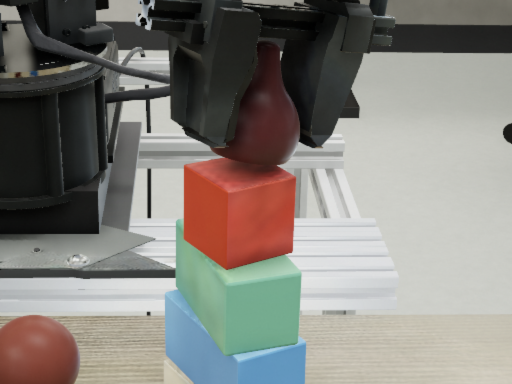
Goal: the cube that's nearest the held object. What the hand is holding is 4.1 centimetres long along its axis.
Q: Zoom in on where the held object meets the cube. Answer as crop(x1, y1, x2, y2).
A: crop(140, 10, 370, 240)
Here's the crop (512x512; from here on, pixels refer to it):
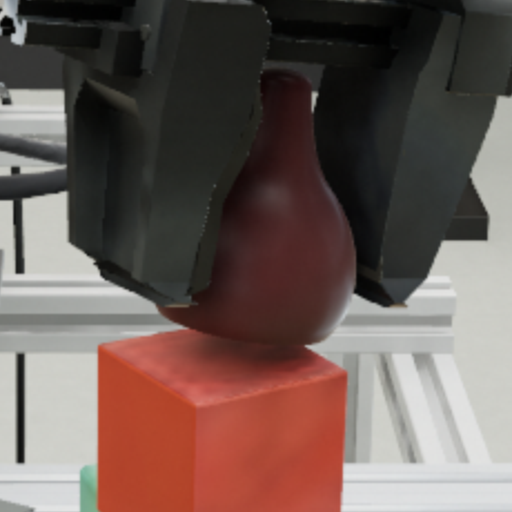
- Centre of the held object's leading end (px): (242, 321)
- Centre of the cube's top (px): (223, 356)
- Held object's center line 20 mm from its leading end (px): (263, 198)
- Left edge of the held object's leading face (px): (151, 306)
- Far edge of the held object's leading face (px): (241, 300)
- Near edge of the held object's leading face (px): (244, 343)
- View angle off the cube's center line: 69.4 degrees
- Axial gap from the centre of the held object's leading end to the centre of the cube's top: 5.2 mm
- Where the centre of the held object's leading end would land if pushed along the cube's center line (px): (242, 352)
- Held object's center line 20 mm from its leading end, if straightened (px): (245, 200)

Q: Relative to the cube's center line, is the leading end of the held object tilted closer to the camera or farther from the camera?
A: Closer

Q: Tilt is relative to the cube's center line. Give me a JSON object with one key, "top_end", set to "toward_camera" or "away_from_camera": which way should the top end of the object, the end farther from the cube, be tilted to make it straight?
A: {"top_end": "toward_camera"}

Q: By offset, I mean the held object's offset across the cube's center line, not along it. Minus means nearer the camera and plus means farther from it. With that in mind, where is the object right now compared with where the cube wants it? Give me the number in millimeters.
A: +2.1 mm

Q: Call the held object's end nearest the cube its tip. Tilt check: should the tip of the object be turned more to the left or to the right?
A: right

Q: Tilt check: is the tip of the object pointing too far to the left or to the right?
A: left
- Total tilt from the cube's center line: 10.6 degrees
